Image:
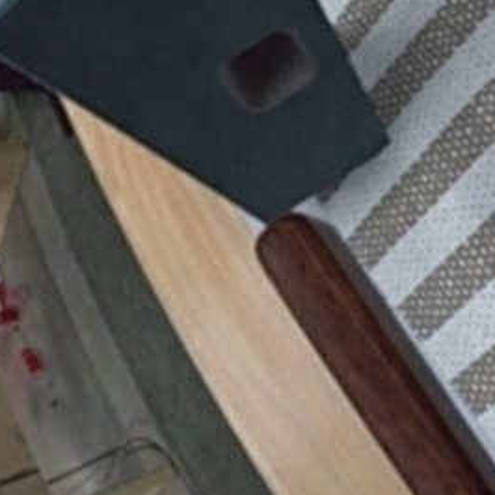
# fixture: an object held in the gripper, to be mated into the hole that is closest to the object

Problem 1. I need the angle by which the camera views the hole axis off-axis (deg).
54.0°
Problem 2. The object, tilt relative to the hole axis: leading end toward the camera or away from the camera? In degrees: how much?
Toward, 0.3°
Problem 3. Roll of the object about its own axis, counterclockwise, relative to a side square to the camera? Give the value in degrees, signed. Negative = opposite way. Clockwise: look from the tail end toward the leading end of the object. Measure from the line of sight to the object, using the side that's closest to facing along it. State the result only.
17.6
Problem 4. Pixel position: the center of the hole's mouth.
(269, 72)
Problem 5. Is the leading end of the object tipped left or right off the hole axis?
Left
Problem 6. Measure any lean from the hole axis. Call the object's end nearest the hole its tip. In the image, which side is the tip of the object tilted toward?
Left
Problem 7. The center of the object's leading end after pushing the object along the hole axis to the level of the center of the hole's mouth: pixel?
(218, 100)
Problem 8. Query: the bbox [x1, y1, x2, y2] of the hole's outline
[222, 32, 312, 108]
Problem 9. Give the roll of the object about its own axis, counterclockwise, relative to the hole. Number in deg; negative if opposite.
8.7
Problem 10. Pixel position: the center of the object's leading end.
(286, 226)
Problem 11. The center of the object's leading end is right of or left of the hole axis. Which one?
Left
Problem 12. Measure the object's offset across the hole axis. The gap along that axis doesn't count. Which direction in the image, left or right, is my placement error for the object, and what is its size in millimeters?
Left, 10 mm
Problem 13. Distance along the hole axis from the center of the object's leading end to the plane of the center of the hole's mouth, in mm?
27 mm
